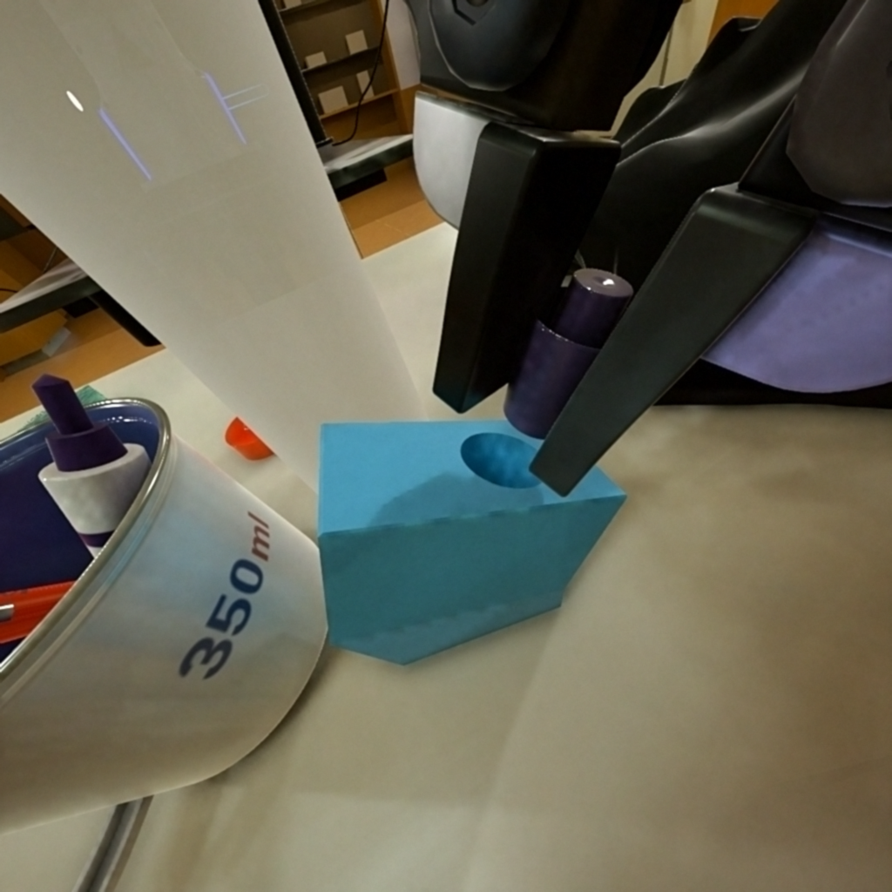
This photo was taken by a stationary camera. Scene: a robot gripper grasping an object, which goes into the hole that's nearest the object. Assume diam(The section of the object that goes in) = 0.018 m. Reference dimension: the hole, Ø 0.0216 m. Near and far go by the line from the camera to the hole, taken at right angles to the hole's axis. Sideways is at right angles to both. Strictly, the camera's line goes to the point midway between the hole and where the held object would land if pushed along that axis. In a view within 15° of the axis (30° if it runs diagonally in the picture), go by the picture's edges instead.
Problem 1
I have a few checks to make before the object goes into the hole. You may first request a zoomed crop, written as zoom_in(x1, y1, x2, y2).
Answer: zoom_in(320, 200, 720, 600)
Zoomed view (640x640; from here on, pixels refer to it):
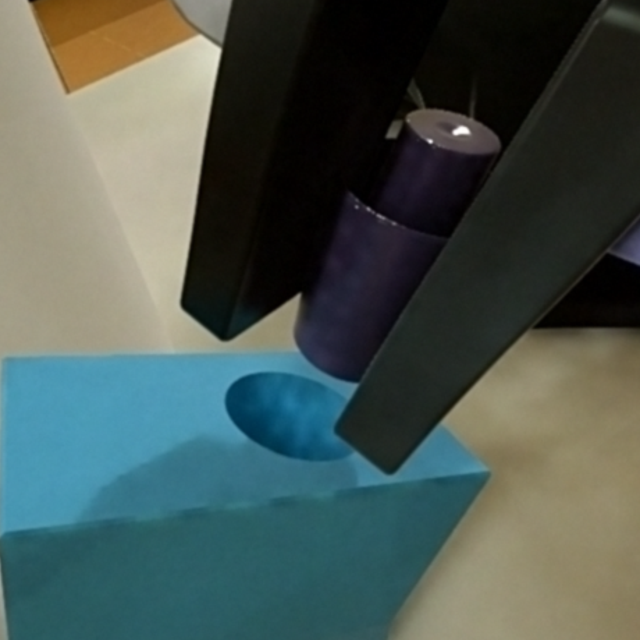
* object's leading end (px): (347, 340)
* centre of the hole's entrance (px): (294, 411)
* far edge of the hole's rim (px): (308, 378)
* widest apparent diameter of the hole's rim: 146 px
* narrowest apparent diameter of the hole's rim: 81 px
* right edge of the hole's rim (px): (365, 436)
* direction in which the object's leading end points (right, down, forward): [-0.11, 0.59, 0.80]
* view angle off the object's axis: 47.9°
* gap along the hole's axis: 13.2 mm
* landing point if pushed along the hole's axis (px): (319, 416)
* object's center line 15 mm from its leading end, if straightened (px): (388, 231)
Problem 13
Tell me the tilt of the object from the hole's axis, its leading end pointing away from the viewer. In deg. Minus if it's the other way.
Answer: 17.7
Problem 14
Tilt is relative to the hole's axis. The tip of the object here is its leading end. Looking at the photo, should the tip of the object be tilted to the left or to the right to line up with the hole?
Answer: To the right.
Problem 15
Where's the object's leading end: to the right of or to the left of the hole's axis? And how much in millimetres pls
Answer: right, 3.6 mm
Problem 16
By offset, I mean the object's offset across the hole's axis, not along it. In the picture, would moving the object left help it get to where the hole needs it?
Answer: Yes
